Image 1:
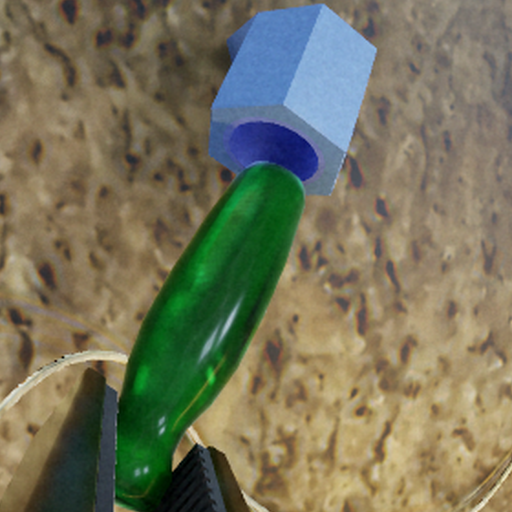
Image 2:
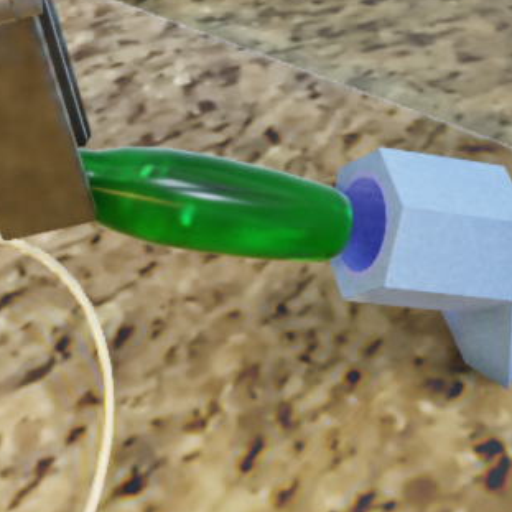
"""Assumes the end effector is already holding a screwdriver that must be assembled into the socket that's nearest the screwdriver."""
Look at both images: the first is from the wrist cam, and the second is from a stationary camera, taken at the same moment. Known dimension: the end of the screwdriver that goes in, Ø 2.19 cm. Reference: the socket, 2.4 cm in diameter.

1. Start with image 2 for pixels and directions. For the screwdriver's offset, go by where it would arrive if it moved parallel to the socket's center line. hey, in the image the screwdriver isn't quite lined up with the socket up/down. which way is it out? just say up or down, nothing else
down

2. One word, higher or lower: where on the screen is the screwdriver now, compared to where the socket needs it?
lower

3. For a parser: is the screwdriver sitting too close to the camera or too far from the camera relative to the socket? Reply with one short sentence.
It is too close to the camera.

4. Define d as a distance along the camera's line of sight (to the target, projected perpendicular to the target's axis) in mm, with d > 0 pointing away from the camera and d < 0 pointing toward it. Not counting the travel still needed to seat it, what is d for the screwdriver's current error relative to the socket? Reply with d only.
-3

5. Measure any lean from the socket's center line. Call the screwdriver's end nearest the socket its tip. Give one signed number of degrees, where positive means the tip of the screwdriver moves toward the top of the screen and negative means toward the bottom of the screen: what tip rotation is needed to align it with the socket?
3

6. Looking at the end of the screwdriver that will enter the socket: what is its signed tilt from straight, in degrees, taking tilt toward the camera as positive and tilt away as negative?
5°
